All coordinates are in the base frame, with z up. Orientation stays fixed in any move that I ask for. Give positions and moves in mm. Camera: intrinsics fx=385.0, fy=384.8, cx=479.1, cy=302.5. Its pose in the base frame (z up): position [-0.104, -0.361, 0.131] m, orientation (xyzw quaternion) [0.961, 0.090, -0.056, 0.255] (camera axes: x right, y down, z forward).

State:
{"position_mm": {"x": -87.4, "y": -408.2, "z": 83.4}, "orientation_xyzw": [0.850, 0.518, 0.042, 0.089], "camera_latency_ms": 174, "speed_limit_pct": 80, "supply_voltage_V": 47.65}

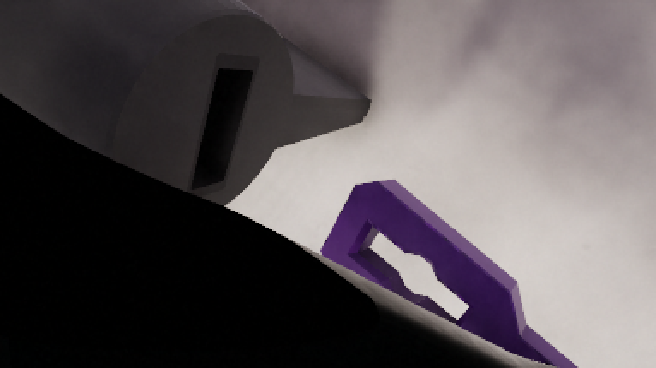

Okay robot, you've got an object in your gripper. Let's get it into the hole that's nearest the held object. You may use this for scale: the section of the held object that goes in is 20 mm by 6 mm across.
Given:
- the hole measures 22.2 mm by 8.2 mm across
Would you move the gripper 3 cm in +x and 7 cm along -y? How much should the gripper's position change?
{"x": 30.0, "y": -70.0, "z": 0.0}

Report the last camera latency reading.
174 ms

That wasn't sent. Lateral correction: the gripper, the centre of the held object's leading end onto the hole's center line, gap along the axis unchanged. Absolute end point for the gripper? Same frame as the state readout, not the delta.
{"x": -88.1, "y": -409.7, "z": 79.9}
